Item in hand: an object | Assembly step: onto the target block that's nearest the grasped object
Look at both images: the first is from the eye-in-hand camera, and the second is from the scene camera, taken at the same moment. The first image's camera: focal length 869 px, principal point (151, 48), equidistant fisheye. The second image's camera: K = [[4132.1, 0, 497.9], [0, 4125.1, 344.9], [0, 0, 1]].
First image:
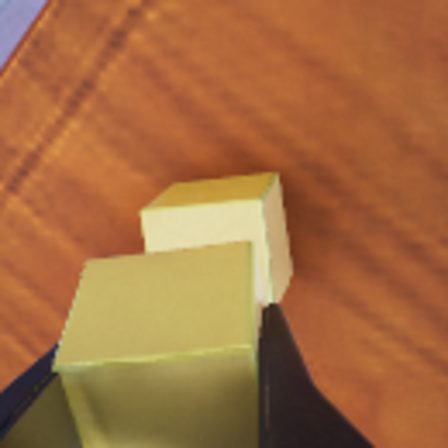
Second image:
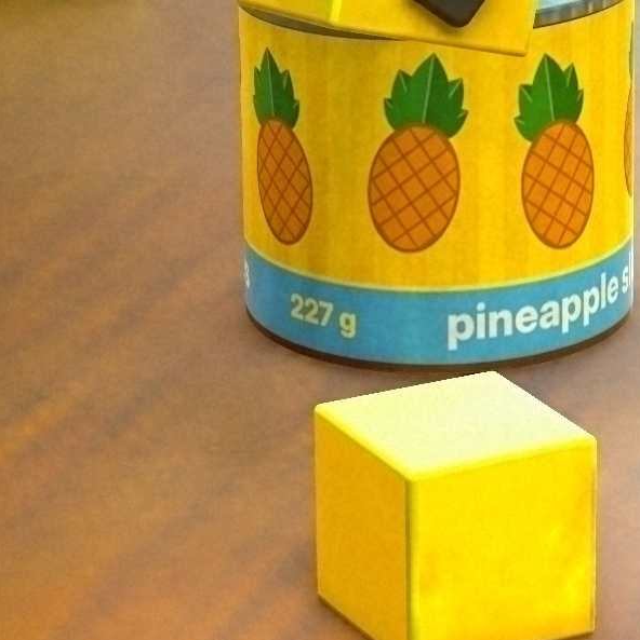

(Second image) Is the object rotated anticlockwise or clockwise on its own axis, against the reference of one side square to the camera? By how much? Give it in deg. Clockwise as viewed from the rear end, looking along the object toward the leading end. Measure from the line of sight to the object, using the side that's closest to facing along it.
29 degrees anticlockwise
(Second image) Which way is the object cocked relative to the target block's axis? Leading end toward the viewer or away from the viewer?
Toward
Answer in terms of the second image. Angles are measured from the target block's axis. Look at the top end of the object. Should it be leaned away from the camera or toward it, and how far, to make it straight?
Toward the camera, 14 degrees
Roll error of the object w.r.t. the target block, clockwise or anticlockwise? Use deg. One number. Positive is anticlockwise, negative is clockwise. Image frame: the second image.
+1
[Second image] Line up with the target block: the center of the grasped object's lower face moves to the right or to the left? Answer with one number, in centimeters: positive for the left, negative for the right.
-1.0
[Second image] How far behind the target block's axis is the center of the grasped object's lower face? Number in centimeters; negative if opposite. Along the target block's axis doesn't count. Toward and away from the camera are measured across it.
+0.5
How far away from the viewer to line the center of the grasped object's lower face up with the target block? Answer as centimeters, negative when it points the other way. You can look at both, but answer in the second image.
-0.5
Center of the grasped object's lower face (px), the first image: (186, 320)
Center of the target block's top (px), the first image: (207, 263)
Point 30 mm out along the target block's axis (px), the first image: (175, 308)
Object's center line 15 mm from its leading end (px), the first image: (180, 375)
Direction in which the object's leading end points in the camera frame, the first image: [0.10, -0.32, 0.94]
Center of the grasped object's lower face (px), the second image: (379, 31)
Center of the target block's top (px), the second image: (453, 420)
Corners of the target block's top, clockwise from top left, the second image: (309, 403), (494, 367), (600, 437), (409, 476)
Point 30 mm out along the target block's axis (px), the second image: (452, 211)
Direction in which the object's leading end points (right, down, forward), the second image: [-0.17, 0.98, 0.11]
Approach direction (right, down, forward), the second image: [0.00, 0.93, 0.35]
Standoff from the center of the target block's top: 5.4 cm
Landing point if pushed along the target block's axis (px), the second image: (383, 406)
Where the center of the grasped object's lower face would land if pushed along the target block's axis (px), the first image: (241, 235)
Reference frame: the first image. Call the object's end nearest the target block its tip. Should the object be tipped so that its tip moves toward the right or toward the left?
Its tip should move toward the right.
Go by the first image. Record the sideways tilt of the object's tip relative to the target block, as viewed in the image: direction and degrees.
Left, 10°
